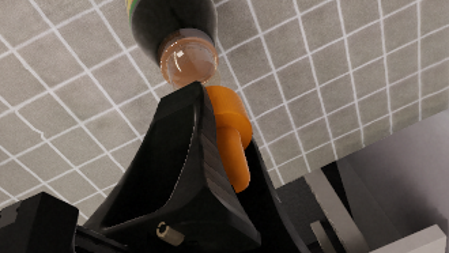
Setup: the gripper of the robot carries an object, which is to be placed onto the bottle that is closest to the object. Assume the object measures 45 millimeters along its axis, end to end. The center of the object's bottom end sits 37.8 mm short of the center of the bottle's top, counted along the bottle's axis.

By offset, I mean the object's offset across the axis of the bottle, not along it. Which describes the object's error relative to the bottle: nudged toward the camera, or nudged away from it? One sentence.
It's nudged away from the camera.
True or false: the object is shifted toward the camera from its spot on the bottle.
False
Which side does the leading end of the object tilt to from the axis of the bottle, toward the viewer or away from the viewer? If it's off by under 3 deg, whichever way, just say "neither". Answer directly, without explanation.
neither
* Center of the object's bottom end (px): (209, 113)
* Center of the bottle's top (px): (191, 67)
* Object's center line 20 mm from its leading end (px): (220, 143)
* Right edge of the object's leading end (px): (241, 100)
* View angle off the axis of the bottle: 33 deg
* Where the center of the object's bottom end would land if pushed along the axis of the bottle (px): (192, 69)
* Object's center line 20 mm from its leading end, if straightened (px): (220, 142)
